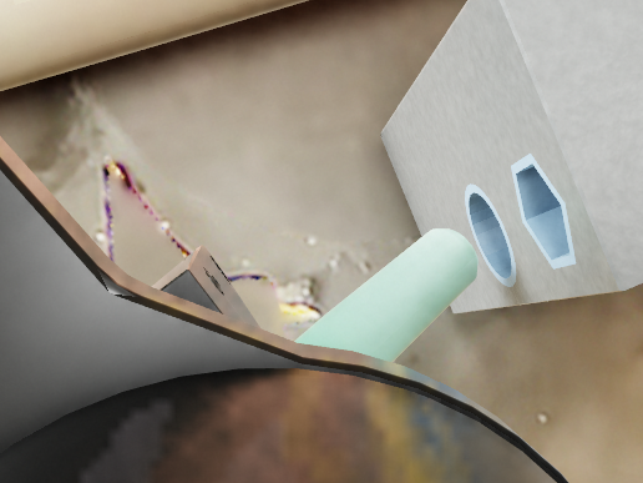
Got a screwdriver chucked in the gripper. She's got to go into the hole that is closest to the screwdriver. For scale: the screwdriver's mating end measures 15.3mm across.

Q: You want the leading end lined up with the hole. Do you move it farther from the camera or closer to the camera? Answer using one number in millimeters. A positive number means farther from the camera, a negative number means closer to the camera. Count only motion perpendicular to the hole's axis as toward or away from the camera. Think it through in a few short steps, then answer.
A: Leading end at (462, 246), hole at (489, 235)
Gap along the axis ≈ 8.0 mm
Pushed straight in, it lands at (496, 232)
Its miss has a component of 7.7 px closer to the camera
Scale that way ≈ 1.35 px/mm
Offset = 7.7 / 1.35 = 5.7 mm
=> 5.7
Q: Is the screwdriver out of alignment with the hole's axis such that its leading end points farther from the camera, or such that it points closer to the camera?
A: Farther
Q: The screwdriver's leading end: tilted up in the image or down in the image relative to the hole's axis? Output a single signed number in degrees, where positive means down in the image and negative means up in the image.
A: -17
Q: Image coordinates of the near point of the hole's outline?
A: (502, 230)
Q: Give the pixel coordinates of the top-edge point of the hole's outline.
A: (472, 193)
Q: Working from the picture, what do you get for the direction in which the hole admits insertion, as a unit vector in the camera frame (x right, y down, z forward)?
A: [0.91, -0.37, 0.16]
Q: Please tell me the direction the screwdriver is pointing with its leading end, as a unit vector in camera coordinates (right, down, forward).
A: [0.70, -0.59, 0.40]
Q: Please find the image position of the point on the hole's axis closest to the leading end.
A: (456, 249)
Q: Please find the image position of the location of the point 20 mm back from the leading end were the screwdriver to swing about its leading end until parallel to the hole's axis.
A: (376, 281)
